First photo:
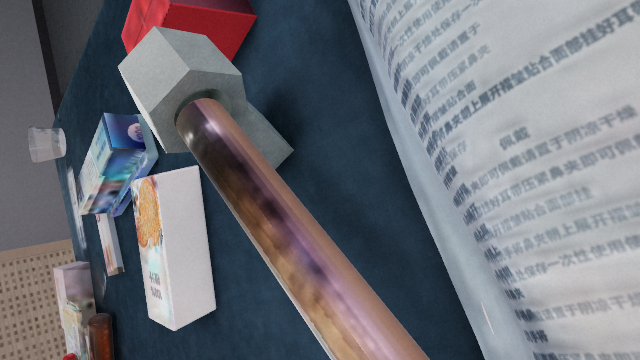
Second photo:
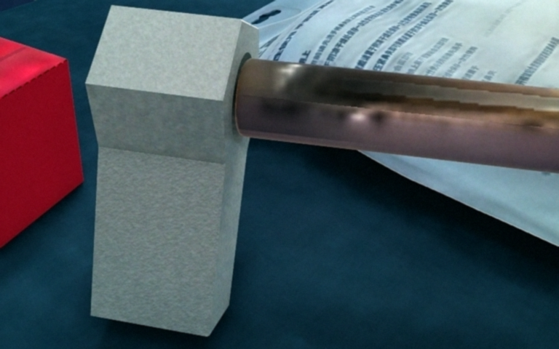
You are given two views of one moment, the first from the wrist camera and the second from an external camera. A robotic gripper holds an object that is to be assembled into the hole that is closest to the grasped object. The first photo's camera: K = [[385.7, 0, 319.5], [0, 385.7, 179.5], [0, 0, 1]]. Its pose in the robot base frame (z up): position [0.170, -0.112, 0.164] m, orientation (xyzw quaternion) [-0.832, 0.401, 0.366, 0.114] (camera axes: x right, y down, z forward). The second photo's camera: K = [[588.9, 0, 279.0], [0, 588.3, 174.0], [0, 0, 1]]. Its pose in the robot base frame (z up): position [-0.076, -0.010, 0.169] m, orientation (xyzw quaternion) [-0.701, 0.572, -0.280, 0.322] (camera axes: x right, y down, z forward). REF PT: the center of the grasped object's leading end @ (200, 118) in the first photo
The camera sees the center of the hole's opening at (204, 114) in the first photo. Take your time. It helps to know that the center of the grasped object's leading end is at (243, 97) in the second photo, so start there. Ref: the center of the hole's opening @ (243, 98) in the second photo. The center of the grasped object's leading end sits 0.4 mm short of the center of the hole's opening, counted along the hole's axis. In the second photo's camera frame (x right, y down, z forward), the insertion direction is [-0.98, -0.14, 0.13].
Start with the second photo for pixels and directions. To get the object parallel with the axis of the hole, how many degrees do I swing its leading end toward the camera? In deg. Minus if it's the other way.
0
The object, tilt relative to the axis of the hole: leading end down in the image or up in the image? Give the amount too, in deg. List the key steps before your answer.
Leading end at (243, 97)
50 mm back along its center line: (408, 115)
If it were straight, that would be at (407, 117)
The difference has a component of 2.7 px up in the image
At about 3.41 px/mm, that's 2.7 / 3.41 = 0.8 mm
Its tail end leans asin(0.8 / 50) = 1° that way, so its leading end points down in the image
Answer: 1 degree down
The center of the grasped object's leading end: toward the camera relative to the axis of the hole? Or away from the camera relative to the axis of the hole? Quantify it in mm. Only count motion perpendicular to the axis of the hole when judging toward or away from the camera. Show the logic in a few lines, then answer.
The second photo: leading end at (243, 97), hole at (243, 98)
The first photo: leading end at (200, 118), hole at (204, 114)
Let g be the gap along the axis, d the offset away from the second photo's camera, and s the offset downward in the second photo
s ≈ -0.4 mm
In the second photo it looks -0.1 mm out along the axis: 0.98 g + 0.21 d = -0.1
In the first photo it looks -2.5 mm across the axis (right is positive): 0.98 d + 0.21 s = -2.5
Solving: g = 0.4 mm, d = -2.5 mm
Answer: 2.5 mm toward
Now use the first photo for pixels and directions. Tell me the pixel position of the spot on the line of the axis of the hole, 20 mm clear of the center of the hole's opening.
(223, 140)
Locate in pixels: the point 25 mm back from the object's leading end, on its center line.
(224, 150)
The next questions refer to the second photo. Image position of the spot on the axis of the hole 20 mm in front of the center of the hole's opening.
(306, 106)
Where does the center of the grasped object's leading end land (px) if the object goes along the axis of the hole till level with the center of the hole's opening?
(241, 97)
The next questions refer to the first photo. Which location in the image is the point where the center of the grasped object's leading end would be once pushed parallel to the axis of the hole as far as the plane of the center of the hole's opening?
(199, 118)
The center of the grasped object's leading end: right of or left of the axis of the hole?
left
